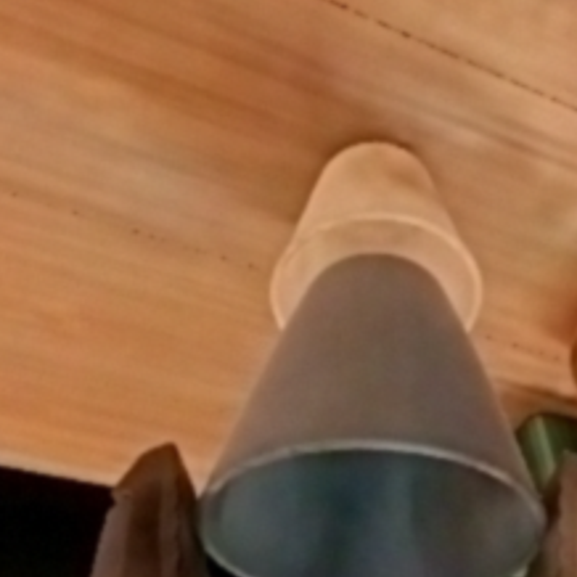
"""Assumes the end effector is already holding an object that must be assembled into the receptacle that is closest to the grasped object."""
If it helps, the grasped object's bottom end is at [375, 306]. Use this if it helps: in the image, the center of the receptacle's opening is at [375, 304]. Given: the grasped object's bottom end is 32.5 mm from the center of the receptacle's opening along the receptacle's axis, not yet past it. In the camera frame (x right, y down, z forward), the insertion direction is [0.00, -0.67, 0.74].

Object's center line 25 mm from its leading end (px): [374, 360]
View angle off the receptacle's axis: 42°
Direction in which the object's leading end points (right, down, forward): [0.02, -0.68, 0.74]
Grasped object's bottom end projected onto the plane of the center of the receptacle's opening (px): [375, 250]
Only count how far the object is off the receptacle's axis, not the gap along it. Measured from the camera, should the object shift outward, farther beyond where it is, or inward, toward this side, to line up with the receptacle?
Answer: Outward
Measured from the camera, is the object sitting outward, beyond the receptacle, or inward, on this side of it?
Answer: Inward
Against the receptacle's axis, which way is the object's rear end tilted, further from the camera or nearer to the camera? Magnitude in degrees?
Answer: 0°
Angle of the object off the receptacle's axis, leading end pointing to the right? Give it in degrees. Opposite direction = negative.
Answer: 1
